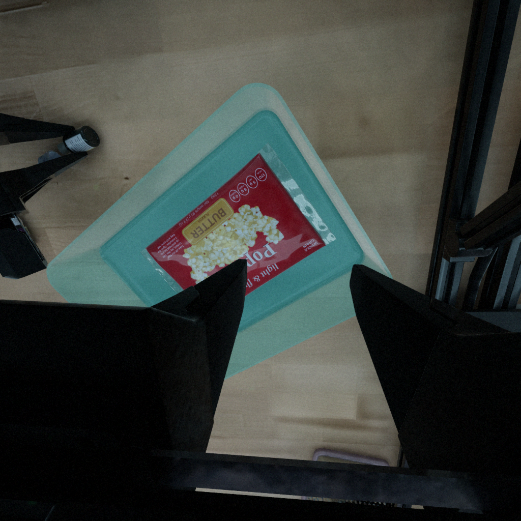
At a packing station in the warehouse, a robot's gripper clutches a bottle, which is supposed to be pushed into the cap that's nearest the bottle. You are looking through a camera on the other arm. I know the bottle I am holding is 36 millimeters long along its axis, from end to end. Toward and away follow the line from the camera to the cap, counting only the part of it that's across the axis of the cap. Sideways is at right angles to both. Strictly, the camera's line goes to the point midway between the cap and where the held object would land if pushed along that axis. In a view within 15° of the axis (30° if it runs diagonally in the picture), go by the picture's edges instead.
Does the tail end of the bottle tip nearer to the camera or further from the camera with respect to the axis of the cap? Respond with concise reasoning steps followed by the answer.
If it were straight, the bottle would be seen about 52° from end-on
It's seen about 48° from end-on
Its tail end leans 52 - 48 = 4° nearer to the camera, so its leading end points further from the camera
Answer: nearer
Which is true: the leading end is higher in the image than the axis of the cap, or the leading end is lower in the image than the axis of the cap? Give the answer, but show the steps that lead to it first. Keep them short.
Leading end at (63, 149), cap at (56, 159)
Gap along the axis ≈ 12.1 mm
Pushed straight in, it lands at (53, 153)
Its miss has a component of 6.6 px toward the top of the picture
Scale that way ≈ 1.29 px/mm
Offset = 6.6 / 1.29 = 5.1 mm
Answer: higher
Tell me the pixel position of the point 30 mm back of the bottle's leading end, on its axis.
(86, 138)
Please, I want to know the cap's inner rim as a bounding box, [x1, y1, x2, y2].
[48, 151, 63, 166]
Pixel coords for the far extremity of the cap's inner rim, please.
(60, 157)
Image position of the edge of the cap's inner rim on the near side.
(51, 161)
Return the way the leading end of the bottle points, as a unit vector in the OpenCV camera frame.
[-0.93, 0.22, 0.28]
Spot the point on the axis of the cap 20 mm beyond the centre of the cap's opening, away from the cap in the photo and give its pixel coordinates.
(72, 152)
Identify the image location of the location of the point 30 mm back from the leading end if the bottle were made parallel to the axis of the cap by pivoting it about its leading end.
(88, 137)
